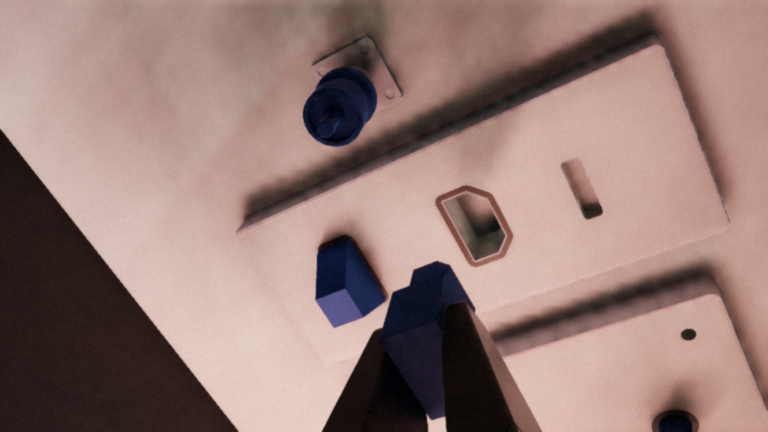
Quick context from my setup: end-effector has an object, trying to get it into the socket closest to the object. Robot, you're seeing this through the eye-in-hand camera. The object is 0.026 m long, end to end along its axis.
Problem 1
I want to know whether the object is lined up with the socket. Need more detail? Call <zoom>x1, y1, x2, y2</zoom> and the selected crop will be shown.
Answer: <zoom>290, 102, 620, 432</zoom>
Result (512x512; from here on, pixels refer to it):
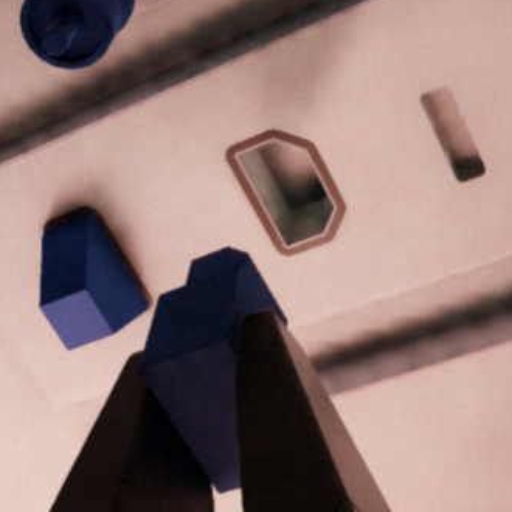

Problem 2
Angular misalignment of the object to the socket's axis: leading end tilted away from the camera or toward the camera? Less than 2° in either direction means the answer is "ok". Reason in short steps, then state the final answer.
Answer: If it were straight, the object would be seen about 35° from end-on
It's seen about 36° from end-on
Its tail end leans 36 - 35 = 1° away from the camera, so its leading end points toward the camera
Final answer: ok

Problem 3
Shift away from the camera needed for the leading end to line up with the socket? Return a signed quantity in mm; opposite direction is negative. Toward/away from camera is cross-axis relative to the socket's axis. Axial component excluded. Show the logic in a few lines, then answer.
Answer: Leading end at (243,296), socket at (290,191)
Gap along the axis ≈ 27.5 mm
Pushed straight in, it lands at (257,202)
Its miss has a component of 15.6 px away from the camera
Scale that way ≈ 5.33 px/mm
Offset = 15.6 / 5.33 = 2.9 mm
Final answer: -2.9
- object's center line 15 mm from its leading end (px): (232,362)
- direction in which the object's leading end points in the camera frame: [0.18, -0.48, 0.86]
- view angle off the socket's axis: 29°
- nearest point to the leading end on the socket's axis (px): (281,284)
